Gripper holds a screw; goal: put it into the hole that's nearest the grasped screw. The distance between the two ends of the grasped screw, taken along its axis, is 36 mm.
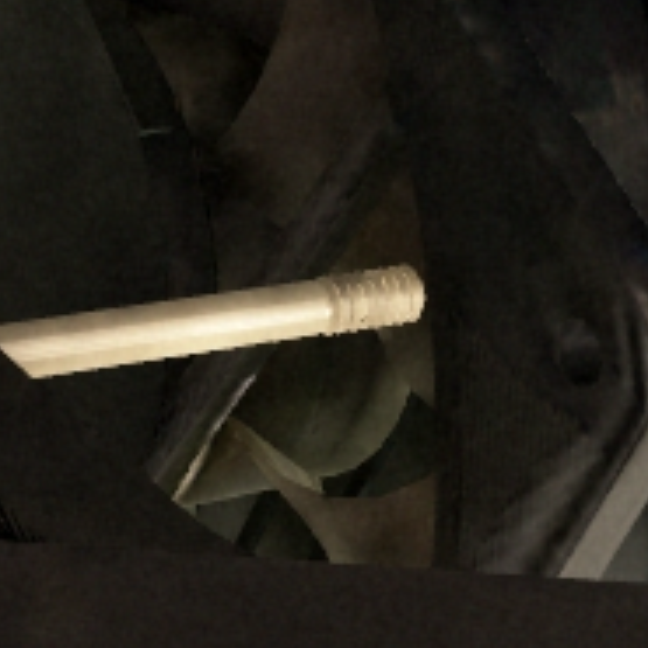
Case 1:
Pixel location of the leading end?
(414, 292)
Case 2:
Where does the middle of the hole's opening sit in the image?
(579, 353)
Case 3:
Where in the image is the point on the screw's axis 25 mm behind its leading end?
(30, 349)
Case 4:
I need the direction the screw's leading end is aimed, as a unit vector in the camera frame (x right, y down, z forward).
[0.86, -0.04, 0.51]
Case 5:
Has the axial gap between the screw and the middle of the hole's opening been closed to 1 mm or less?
No
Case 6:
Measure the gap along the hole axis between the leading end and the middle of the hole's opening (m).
0.009 m
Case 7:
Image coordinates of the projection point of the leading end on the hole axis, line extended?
(453, 377)
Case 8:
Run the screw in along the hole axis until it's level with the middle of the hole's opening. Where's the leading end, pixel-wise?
(539, 270)
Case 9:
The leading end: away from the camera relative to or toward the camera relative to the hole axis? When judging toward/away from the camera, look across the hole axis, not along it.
Away
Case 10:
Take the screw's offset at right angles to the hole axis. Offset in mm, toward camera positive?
-3 mm
